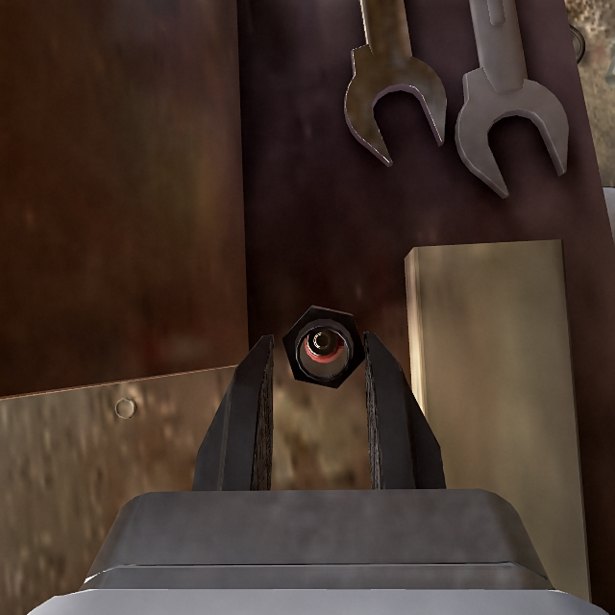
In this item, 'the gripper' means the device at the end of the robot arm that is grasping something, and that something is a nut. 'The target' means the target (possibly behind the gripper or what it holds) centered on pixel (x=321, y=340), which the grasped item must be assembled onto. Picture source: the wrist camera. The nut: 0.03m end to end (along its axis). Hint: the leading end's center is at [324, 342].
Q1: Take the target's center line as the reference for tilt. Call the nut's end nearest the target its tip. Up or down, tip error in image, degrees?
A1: Up 5°
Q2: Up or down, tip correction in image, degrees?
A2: Down 5°
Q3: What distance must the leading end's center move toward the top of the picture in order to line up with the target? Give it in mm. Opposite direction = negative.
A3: +0.7
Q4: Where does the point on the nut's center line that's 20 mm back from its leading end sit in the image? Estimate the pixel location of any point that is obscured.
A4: [323, 349]
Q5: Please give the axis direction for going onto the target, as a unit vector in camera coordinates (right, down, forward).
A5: [0.05, 0.06, 1.00]
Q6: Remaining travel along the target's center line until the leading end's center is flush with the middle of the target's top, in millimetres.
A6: Unclear when looking along the axis: roughly 11 to 31 mm. A look from the side would settle it.
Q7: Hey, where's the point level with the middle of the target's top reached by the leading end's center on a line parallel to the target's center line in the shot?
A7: [325, 342]
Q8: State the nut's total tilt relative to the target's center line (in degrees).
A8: 5
